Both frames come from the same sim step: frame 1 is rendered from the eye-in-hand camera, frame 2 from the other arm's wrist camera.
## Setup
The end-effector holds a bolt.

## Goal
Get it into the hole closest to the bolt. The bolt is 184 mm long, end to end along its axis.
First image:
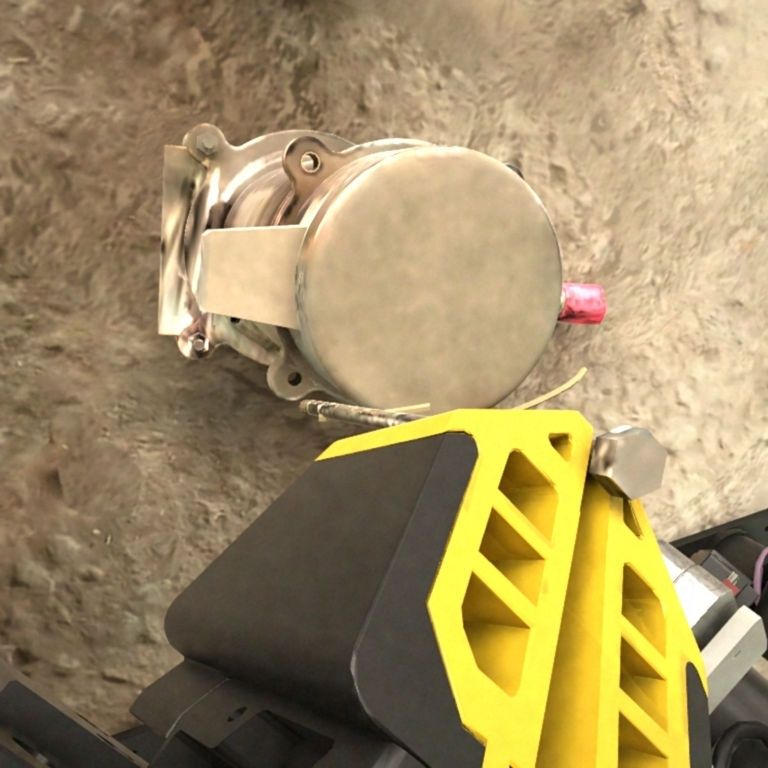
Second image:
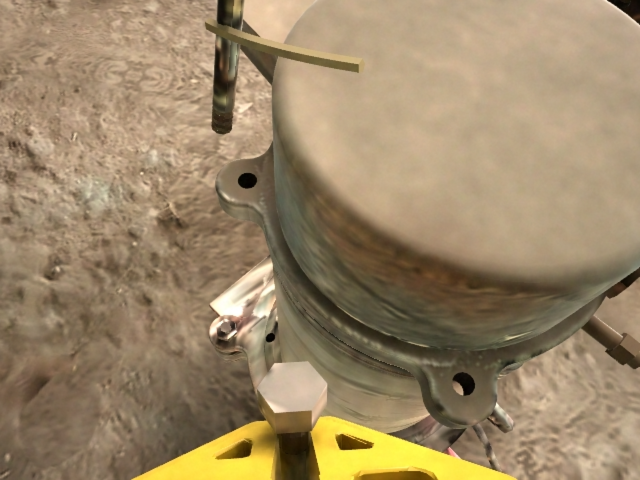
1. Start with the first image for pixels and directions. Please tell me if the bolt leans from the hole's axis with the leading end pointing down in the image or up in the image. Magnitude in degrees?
11.9° down

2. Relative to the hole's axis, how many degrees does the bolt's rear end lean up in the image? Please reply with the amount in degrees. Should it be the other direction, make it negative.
11.9

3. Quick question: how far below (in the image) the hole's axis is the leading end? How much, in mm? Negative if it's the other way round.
4

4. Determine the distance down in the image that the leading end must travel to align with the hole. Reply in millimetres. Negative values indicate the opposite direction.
-4

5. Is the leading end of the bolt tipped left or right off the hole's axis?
Left

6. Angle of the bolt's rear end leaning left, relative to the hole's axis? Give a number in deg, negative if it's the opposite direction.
-3.1
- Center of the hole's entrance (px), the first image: (294, 379)
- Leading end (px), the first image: (305, 406)
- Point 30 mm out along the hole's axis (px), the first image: (311, 396)
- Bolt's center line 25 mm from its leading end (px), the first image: (324, 409)
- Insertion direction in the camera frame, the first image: [-0.32, -0.23, 0.92]
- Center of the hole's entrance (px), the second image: (247, 180)
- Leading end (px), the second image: (221, 128)
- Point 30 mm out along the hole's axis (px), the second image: (237, 114)
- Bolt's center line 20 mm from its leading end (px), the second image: (226, 63)
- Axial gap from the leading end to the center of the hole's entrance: 27 mm
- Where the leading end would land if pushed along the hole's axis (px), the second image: (233, 186)
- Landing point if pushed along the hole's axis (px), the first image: (291, 389)

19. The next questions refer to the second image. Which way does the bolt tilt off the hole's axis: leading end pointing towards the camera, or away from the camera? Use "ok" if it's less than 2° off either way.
Towards

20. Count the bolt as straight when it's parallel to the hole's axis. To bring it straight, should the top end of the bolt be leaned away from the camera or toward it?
Lean it 4.9 degrees toward the camera.

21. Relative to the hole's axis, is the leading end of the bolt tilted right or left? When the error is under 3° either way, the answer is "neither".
Left

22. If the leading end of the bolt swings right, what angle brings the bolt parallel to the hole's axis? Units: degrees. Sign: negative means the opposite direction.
11.3
